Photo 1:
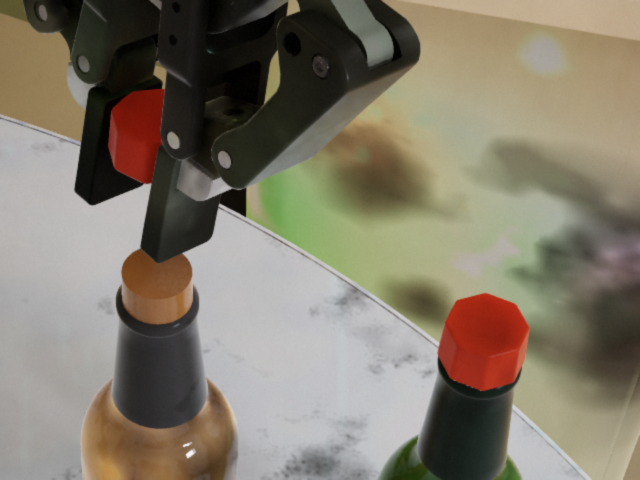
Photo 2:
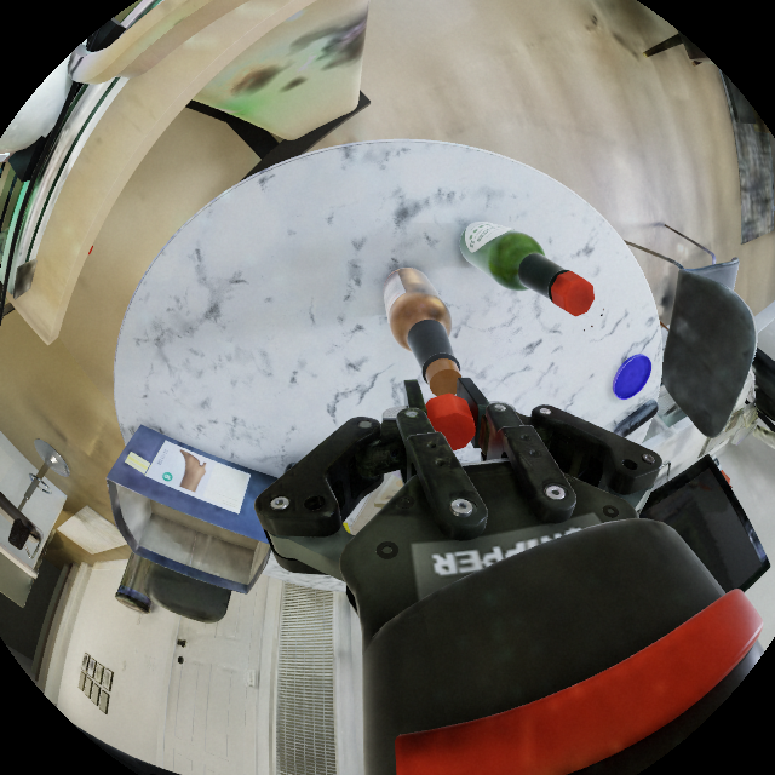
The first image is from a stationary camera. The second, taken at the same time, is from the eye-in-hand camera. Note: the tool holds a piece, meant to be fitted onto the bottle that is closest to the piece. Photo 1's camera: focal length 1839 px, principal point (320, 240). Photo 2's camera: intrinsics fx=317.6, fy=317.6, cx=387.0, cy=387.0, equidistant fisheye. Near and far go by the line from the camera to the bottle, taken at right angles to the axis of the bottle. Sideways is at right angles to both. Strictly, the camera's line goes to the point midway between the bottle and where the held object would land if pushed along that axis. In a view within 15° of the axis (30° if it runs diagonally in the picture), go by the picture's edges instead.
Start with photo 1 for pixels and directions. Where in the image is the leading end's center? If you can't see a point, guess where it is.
(153, 153)
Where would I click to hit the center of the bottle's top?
(156, 271)
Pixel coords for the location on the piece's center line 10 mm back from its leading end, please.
(155, 126)
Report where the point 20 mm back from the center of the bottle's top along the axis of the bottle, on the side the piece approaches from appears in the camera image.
(156, 224)
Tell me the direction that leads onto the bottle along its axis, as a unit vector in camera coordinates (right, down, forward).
[-0.06, 0.67, 0.74]
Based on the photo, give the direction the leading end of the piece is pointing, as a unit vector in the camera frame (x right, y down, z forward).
[-0.11, 0.71, 0.70]
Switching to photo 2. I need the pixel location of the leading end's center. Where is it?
(444, 415)
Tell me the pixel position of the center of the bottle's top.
(446, 383)
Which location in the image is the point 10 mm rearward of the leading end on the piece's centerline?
(449, 427)
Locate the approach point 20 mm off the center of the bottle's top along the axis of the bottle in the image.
(454, 404)
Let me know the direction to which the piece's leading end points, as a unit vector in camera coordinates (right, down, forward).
[-0.06, -0.50, 0.86]
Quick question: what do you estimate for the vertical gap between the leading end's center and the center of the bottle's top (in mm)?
35.8 mm
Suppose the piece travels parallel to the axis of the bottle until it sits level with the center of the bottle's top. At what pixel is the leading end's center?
(431, 374)
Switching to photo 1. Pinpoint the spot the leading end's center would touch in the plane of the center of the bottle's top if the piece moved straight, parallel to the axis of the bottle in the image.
(154, 241)
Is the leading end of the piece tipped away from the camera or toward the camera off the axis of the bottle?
toward
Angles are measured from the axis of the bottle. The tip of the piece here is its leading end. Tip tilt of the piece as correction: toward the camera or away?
As correction, the tip should be tilted 3° away from the camera.
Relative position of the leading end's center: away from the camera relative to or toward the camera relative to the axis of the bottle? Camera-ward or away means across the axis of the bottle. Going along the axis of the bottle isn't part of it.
away
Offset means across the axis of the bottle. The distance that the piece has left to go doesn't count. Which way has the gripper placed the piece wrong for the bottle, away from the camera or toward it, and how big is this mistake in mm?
Away from the camera, 11.4 mm.
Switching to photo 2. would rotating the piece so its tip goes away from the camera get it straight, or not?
no
